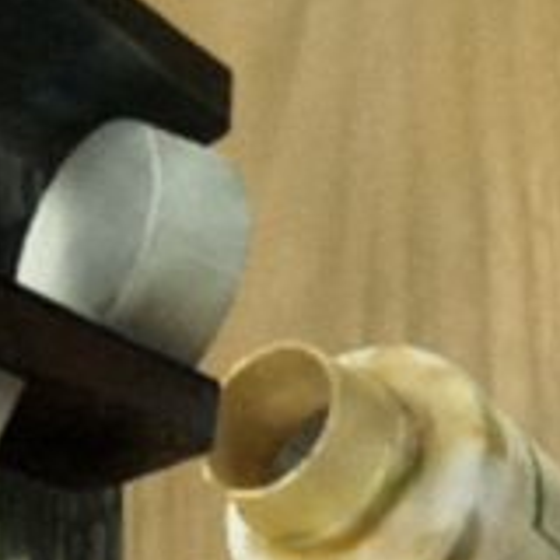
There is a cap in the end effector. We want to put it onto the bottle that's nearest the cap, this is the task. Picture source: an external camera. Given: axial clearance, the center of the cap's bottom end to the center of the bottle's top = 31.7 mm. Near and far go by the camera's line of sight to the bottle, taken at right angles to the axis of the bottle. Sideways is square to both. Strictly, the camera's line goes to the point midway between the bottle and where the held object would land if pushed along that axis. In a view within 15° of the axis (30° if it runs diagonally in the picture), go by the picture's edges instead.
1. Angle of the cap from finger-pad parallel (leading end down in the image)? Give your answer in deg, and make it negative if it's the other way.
1
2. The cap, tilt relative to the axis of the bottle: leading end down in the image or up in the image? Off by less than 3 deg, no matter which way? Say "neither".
Up
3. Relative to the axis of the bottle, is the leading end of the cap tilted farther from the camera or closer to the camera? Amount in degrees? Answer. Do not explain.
8 deg closer
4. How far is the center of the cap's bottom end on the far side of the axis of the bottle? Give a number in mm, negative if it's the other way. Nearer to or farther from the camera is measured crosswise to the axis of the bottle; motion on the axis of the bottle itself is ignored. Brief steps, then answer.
Leading end at (169, 282), bottle at (264, 417)
Gap along the axis ≈ 31.7 mm
Pushed straight on, it lands at (332, 410)
Its miss has a component of 50.0 px closer to the camera
Scale that way ≈ 5.63 px/mm
Offset = 50.0 / 5.63 = 8.9 mm
Answer: -8.9
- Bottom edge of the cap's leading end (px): (115, 400)
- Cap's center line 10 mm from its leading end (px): (90, 249)
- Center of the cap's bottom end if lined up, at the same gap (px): (99, 296)
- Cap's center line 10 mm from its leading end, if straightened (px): (107, 233)
